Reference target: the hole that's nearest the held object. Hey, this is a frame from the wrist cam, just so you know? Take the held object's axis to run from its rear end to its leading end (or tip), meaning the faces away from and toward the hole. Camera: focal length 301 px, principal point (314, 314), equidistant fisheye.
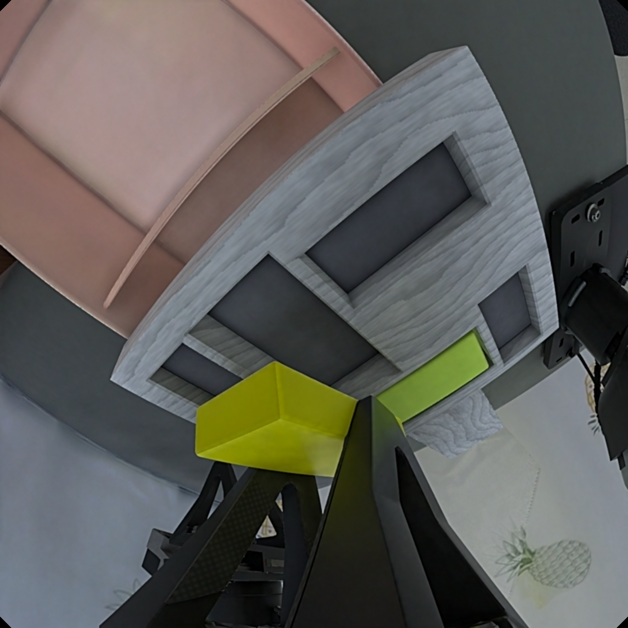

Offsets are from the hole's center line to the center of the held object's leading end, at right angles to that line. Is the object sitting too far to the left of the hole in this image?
Yes

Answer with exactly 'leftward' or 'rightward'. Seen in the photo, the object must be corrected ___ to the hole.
rightward

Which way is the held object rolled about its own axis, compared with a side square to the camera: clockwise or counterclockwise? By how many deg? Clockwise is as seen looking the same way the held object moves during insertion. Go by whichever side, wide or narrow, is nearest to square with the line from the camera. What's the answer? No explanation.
36° counterclockwise

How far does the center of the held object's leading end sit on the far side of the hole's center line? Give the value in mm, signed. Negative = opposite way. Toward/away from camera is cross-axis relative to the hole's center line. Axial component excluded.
9.7

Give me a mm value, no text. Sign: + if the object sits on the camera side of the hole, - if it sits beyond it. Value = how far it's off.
-9.7

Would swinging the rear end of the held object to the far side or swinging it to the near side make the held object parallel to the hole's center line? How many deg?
10° to the near side

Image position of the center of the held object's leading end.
(313, 416)

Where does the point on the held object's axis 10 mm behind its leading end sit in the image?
(318, 449)

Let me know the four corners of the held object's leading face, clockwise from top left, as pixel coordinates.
(194, 406), (274, 356), (400, 417), (333, 445)

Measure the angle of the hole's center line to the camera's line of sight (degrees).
46

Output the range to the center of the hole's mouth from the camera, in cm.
8.7 cm

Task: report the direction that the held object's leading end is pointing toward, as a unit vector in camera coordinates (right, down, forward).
[-0.15, -0.73, 0.67]

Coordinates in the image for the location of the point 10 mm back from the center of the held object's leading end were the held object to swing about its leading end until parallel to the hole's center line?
(319, 447)

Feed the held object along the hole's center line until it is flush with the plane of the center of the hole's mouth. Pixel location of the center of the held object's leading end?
(306, 380)

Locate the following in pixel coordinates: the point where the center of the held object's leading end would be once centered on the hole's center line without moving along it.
(314, 395)
